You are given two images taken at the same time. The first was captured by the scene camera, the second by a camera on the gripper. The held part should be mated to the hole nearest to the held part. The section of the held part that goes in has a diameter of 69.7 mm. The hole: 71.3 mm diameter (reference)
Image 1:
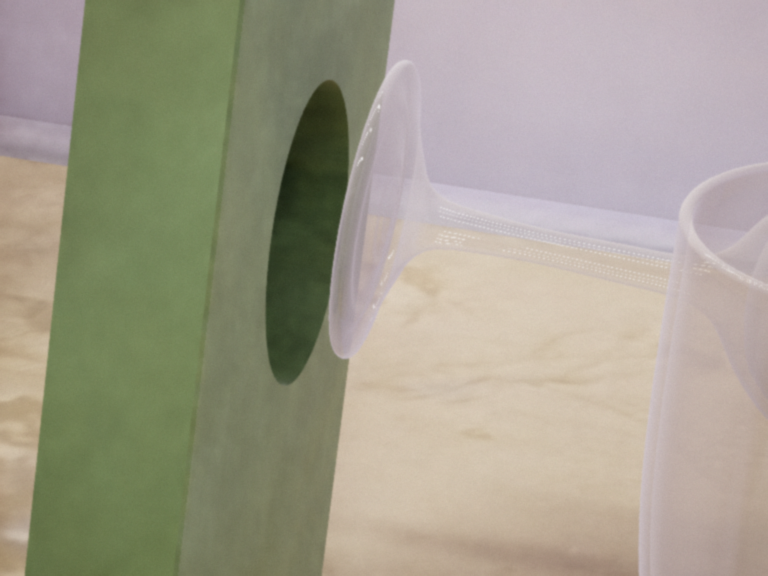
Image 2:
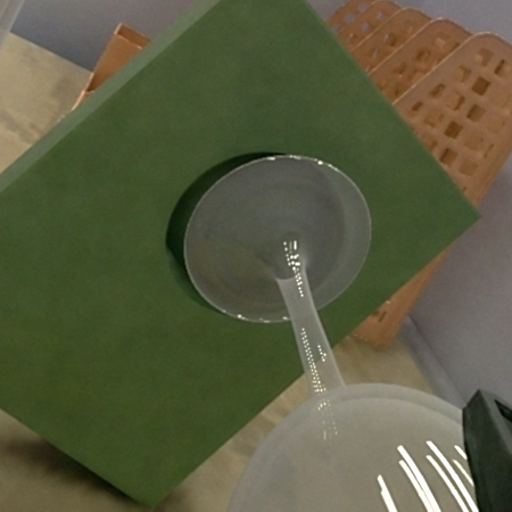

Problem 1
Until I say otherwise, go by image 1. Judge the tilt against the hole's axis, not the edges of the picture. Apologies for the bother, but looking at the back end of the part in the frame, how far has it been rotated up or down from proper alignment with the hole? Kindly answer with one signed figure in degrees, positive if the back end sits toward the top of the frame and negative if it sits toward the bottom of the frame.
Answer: -4°

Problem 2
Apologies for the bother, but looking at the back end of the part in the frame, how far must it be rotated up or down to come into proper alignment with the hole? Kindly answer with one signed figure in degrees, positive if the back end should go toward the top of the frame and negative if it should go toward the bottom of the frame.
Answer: +4°

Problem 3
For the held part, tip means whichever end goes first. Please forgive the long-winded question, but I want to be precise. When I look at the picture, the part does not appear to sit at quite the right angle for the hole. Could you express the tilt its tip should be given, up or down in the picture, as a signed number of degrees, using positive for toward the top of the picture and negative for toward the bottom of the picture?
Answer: -4°

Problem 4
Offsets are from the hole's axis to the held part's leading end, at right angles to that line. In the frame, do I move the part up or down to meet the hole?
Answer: down

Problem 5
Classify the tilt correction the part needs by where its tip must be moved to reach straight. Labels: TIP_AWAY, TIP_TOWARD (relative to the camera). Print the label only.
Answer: TIP_AWAY

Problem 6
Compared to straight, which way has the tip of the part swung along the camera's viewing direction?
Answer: Toward the camera

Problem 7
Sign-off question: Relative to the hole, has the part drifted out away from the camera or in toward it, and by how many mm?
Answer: In toward the camera, 2 mm

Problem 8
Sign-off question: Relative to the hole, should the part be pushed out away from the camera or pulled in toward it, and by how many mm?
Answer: Out away from the camera, 2 mm
